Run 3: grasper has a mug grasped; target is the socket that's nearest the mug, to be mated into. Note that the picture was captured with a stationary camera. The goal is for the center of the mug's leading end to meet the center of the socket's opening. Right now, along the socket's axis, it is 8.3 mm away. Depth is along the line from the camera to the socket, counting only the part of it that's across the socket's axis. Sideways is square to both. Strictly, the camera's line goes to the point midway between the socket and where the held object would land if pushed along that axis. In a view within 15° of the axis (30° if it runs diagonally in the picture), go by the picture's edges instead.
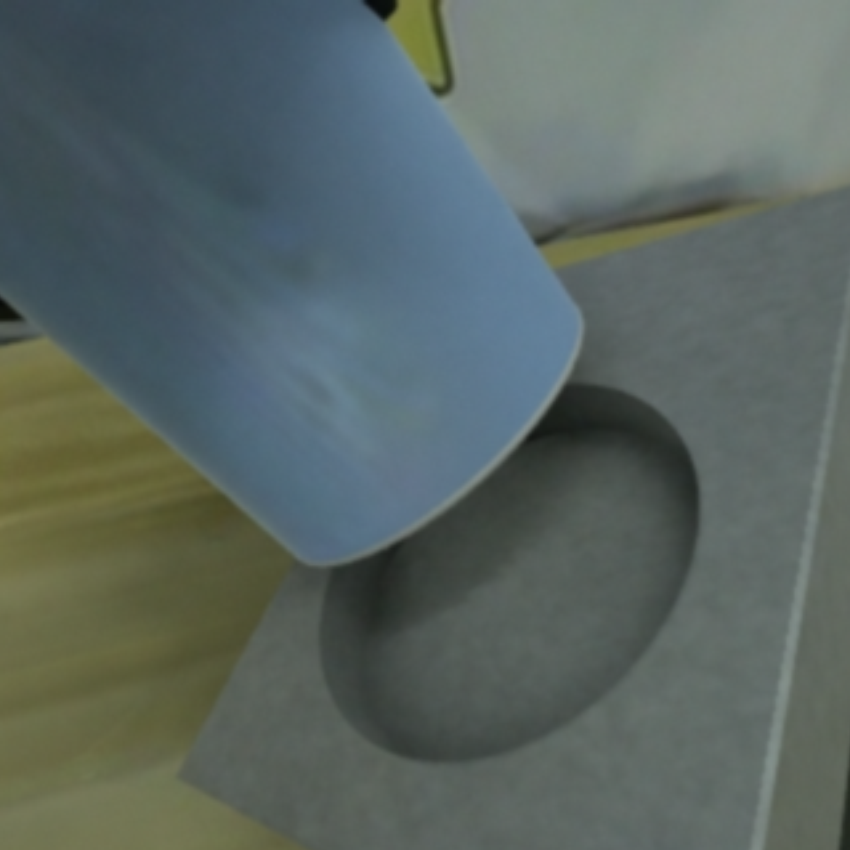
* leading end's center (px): [427, 425]
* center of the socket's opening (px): [483, 545]
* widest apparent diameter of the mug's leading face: 375 px
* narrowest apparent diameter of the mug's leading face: 131 px
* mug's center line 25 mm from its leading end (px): [350, 338]
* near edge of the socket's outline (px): [608, 690]
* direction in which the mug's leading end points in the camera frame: [0.61, 0.65, 0.45]
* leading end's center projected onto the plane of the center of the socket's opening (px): [447, 448]
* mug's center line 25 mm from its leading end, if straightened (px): [355, 344]
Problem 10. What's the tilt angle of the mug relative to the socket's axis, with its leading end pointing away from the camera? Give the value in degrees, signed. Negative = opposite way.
-12
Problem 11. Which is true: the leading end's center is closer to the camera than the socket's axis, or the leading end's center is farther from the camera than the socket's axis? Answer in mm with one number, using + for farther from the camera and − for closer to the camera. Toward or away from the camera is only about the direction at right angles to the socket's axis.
32.3
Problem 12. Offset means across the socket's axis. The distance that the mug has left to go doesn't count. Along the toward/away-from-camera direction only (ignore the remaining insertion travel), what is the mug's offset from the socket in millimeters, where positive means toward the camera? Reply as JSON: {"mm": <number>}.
{"mm": -32.3}
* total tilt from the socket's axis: 12°
